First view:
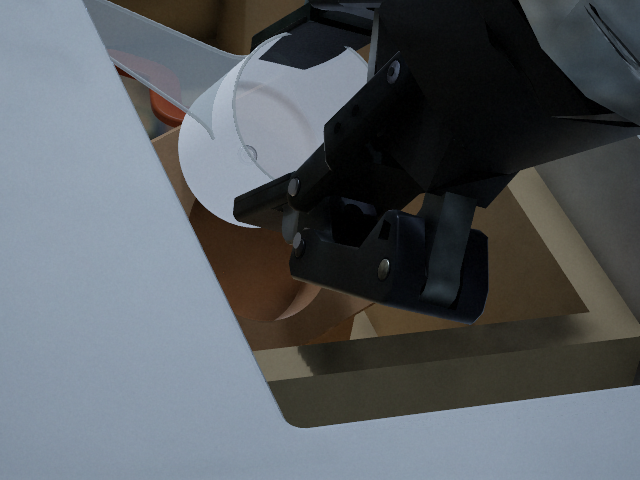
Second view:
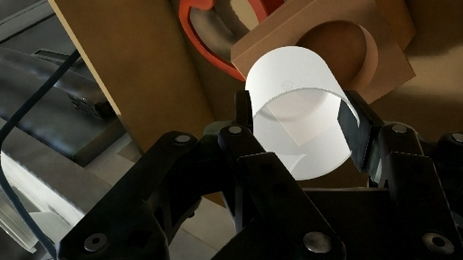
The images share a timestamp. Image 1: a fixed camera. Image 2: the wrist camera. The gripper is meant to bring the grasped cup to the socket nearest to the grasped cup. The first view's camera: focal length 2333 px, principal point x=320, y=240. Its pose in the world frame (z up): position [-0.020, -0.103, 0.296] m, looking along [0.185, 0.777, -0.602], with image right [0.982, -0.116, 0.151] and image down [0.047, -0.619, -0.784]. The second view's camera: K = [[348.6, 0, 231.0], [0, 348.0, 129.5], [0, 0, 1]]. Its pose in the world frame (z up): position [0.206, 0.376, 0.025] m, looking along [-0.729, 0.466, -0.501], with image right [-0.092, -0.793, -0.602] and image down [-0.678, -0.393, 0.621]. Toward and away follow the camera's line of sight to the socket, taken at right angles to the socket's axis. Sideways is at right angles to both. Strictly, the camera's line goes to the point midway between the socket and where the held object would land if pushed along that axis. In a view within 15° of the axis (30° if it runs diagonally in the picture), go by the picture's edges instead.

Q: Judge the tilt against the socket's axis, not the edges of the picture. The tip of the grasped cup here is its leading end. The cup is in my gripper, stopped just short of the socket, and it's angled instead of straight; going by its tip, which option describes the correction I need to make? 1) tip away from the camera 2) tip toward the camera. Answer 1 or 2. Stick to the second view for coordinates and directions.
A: 1

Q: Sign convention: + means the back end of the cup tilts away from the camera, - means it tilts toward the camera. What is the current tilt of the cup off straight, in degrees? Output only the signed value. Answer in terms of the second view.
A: +3

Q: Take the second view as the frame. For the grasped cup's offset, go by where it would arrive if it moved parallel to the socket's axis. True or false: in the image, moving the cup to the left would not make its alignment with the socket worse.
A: False

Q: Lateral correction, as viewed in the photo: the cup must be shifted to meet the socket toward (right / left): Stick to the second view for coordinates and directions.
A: Right

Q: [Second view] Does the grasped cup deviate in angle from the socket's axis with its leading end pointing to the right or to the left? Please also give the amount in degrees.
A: right, 3 degrees

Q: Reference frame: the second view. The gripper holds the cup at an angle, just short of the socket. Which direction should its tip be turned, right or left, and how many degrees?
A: Left, 3 degrees
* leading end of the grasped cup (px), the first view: x=246, y=155
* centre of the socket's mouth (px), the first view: x=260, y=241
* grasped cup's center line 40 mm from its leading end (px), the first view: x=299, y=120
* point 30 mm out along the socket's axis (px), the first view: x=307, y=221
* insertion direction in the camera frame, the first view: [-0.47, 0.19, 0.86]
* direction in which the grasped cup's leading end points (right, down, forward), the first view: [-0.40, 0.21, 0.89]
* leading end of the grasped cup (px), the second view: x=287, y=84
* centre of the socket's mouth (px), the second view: x=332, y=65
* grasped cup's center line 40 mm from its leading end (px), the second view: x=299, y=126
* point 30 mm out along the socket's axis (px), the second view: x=349, y=88
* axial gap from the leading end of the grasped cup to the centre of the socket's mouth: 4 mm
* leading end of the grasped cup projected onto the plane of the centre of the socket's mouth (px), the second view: x=286, y=81
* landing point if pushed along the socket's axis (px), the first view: x=240, y=158

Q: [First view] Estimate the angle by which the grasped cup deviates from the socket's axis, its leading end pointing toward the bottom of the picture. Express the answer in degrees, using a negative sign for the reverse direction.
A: 3

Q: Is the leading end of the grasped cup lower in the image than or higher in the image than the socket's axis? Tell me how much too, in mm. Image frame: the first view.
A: higher, 25 mm
